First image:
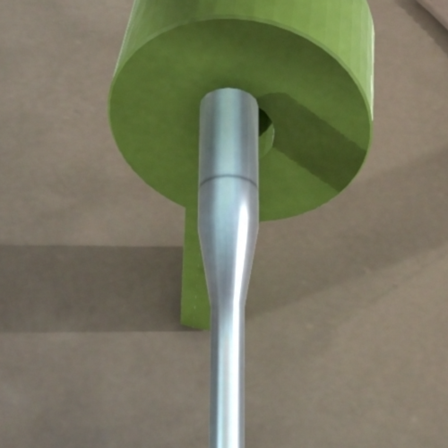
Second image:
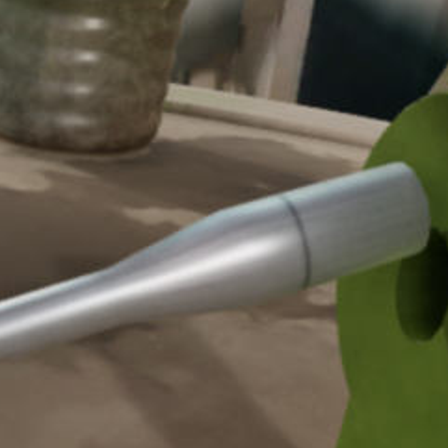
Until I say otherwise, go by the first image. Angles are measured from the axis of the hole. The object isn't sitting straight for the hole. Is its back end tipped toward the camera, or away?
Away
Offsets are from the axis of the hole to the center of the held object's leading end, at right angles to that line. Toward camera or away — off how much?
11.9 mm toward the camera.
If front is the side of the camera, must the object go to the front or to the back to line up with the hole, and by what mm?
To the back, 11.9 mm.
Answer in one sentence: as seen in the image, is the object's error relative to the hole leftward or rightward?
Its error is leftward.
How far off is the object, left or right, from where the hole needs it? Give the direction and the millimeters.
3.4 mm left
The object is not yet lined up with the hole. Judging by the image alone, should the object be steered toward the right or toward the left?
Toward the right
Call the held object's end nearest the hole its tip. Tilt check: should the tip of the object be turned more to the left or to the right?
right
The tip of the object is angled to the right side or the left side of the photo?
It is angled to the left side.
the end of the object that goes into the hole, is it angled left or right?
left
